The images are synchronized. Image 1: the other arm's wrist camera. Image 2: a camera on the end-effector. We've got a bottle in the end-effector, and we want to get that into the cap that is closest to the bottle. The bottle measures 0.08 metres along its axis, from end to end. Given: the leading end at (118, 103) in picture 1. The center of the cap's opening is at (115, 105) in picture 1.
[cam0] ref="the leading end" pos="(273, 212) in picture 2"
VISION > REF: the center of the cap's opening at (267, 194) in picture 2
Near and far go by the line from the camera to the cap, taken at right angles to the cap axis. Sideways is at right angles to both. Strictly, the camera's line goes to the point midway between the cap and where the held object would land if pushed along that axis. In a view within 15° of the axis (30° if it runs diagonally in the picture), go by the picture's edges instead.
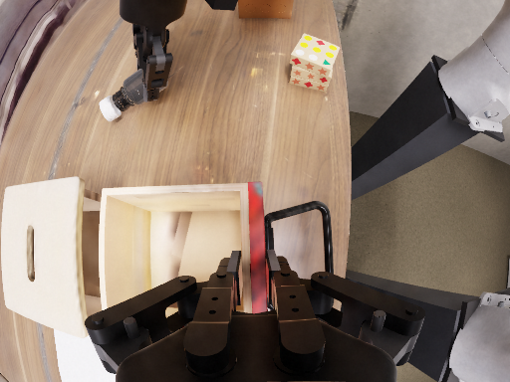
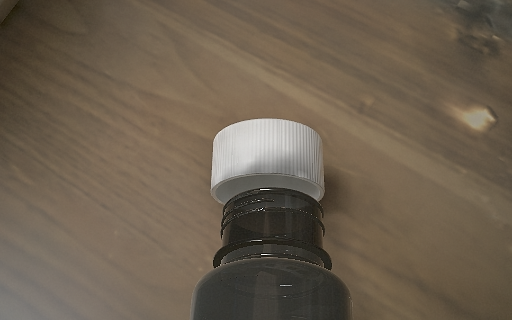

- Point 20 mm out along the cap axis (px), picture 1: (126, 98)
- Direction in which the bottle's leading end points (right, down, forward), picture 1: [-0.88, 0.47, 0.08]
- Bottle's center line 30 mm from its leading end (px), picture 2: (271, 302)
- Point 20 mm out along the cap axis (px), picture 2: (267, 255)
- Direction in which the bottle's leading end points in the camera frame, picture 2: [0.03, -0.82, 0.57]
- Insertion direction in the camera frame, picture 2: [0.01, -0.91, 0.41]
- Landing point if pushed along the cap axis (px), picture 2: (273, 196)
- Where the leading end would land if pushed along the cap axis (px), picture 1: (115, 105)
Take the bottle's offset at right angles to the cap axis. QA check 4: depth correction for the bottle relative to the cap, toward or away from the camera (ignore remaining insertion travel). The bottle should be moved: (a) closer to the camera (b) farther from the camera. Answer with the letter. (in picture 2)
a
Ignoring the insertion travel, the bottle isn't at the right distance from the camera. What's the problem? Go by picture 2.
It's too far from the camera.
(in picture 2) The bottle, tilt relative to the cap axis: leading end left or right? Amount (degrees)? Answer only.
Right, 1 degree
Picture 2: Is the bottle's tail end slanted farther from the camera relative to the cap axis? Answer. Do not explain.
No
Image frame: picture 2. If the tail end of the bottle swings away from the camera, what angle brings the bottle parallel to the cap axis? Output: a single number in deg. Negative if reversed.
10
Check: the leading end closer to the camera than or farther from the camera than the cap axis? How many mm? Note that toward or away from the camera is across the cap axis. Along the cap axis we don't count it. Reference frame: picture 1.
Farther, 2.4 mm
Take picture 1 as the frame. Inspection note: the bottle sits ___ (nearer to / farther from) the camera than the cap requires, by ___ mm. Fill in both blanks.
Farther from, 2.4 mm
